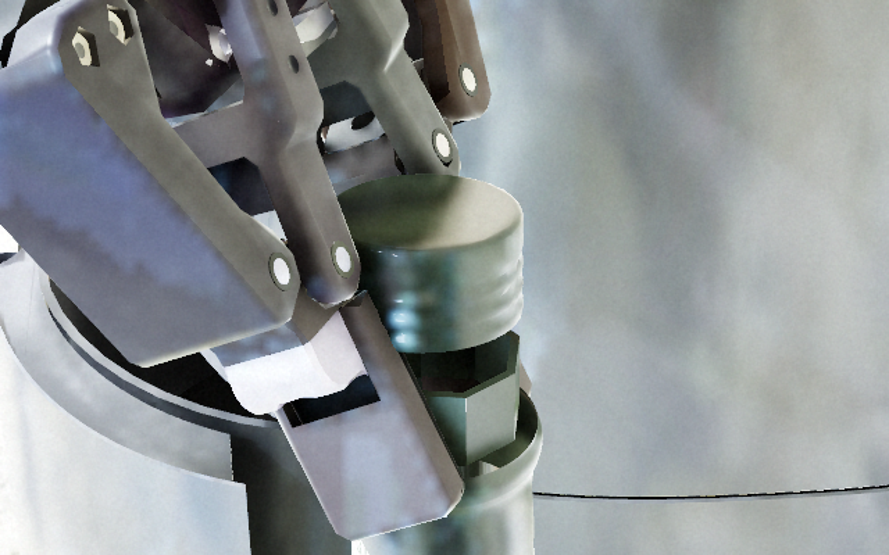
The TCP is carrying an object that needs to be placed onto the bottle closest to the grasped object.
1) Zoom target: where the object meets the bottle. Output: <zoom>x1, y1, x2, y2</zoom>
<zoom>240, 110, 630, 500</zoom>
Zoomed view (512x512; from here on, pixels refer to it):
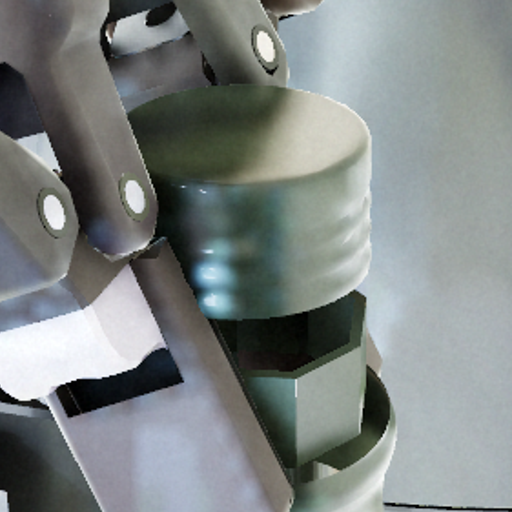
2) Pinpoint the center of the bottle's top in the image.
[264, 316]
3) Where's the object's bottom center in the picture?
[241, 263]
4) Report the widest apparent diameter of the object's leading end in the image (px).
259 px
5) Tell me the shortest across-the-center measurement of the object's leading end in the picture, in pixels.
111 px
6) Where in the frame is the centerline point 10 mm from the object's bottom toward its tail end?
[240, 187]
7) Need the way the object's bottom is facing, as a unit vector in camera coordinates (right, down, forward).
[0.01, 0.91, 0.42]
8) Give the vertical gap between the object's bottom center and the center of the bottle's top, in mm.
5.1 mm
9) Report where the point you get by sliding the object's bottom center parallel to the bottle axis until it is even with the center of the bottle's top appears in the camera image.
[241, 297]
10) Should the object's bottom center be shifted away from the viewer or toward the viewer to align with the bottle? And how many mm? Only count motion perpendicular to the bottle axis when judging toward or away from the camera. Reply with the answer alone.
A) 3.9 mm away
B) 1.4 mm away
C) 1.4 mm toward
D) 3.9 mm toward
D
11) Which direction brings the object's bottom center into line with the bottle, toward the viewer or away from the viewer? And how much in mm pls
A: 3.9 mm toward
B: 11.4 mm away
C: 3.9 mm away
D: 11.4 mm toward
A
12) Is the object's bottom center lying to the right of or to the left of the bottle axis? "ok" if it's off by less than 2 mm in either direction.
left
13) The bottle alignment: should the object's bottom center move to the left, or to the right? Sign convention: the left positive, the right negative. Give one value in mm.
-2.7
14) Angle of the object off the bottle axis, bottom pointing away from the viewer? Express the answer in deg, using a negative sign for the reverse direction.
-10
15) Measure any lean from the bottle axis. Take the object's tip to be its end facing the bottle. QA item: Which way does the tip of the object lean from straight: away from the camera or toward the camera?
The tip leans 10° toward the camera.
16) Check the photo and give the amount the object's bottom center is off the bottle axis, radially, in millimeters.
4.7 mm
